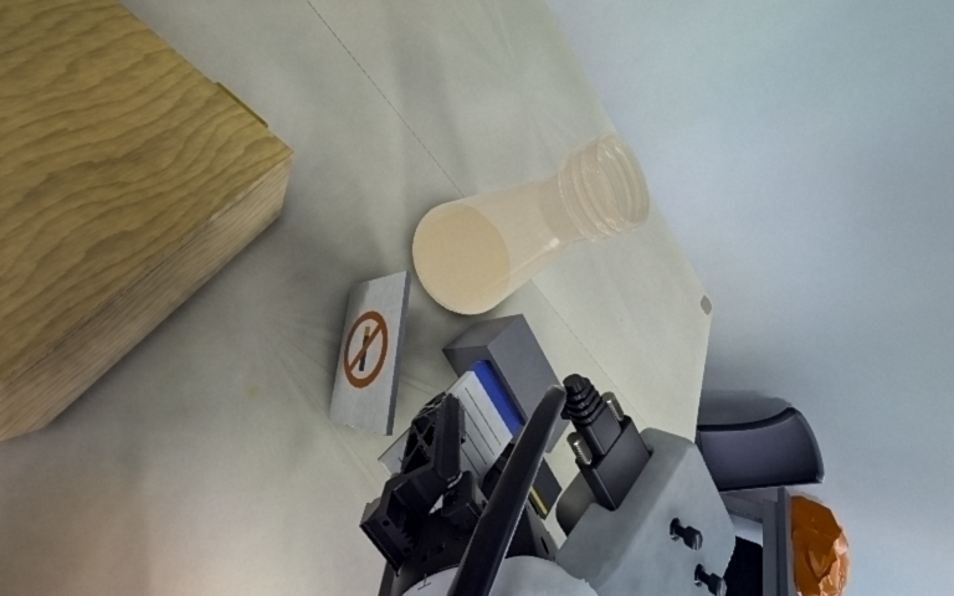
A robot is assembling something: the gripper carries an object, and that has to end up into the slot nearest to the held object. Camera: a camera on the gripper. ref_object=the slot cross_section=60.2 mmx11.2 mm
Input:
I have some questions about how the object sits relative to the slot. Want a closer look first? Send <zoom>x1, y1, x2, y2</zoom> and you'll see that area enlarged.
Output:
<zoom>420, 320, 550, 450</zoom>
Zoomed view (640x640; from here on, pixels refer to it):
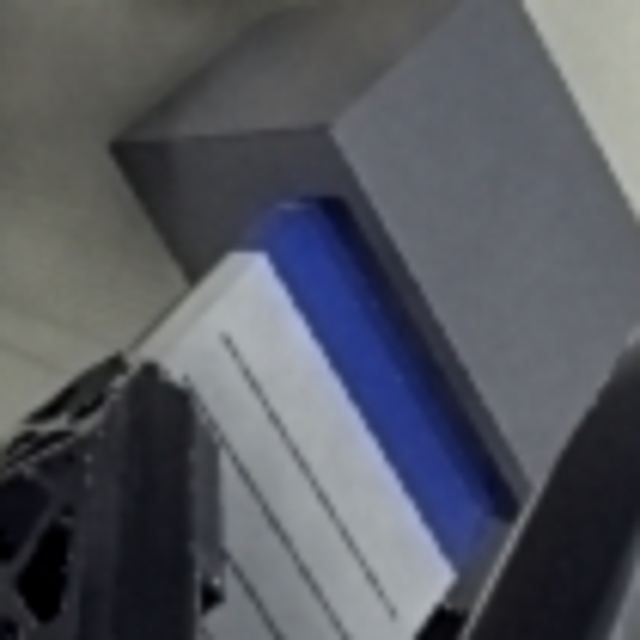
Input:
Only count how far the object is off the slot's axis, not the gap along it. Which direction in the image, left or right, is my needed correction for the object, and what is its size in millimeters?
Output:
Right, 3.0 mm
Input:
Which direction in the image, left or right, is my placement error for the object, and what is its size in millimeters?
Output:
Left, 3.0 mm
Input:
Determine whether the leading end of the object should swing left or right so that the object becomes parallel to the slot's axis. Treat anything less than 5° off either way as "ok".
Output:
ok
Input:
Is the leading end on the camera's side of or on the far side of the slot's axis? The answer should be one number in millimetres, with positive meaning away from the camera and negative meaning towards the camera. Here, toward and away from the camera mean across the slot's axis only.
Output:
-2.4
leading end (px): [393, 354]
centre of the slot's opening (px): [414, 362]
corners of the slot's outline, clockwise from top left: [295, 196], [342, 195], [532, 526], [480, 515]
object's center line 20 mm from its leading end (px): [311, 452]
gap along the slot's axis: 2.9 mm
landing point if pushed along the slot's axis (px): [404, 341]
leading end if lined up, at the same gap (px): [403, 375]
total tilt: 2°
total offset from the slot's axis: 3.9 mm
